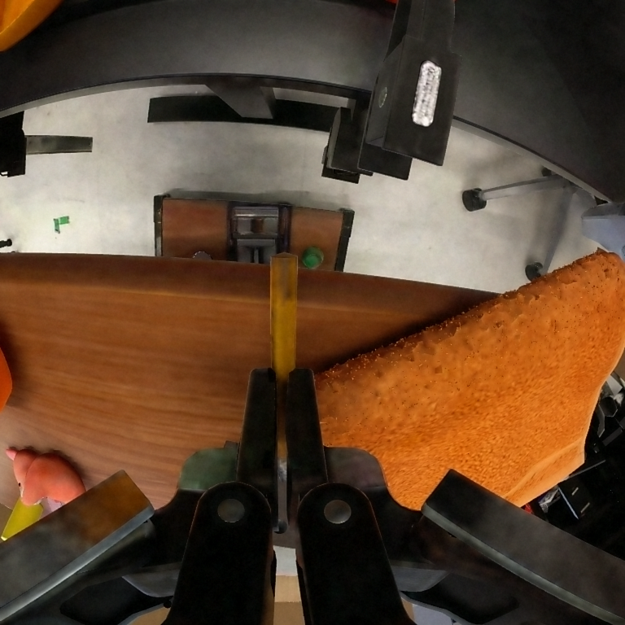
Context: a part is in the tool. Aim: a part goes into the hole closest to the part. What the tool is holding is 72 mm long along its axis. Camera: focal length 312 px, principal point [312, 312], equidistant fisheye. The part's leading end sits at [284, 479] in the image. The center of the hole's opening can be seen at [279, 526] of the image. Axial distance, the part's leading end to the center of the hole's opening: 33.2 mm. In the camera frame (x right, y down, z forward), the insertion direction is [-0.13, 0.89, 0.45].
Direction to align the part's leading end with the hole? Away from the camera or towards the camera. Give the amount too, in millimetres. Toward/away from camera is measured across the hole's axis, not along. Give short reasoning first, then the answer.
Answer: Leading end at [284, 479], hole at [279, 526]
Gap along the axis ≈ 33.2 mm
Pushed straight in, it lands at [279, 519]
Its miss has a component of 7.2 px away from the camera
Scale that way ≈ 2.08 px/mm
Offset = 7.2 / 2.08 = 3.5 mm
=> 3.5 mm towards

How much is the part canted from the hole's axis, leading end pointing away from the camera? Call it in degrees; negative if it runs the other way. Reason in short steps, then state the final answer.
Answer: Leading end at [284, 479]
50 mm back along its center line: [282, 341]
If it were straight, that would be at [299, 359]
The difference has a component of 18.5 px away from the camera
At about 2.33 px/mm, that's 18.5 / 2.33 = 7.9 mm
Its tail end leans asin(7.9 / 50) = 9° that way, so its leading end points towards the camera
=> -9

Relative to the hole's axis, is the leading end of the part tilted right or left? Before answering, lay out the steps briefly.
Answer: Leading end at [284, 479]
50 mm back along its center line: [282, 341]
If it were straight, that would be at [299, 359]
The difference has a component of 19.9 px left
At about 4.17 px/mm, that's 19.9 / 4.17 = 4.8 mm
Its tail end leans asin(4.8 / 50) = 6° that way, so its leading end points right
=> Right

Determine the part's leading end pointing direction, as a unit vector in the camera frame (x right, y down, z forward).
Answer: [-0.04, 0.95, 0.30]

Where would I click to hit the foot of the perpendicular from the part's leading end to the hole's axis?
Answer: [284, 487]
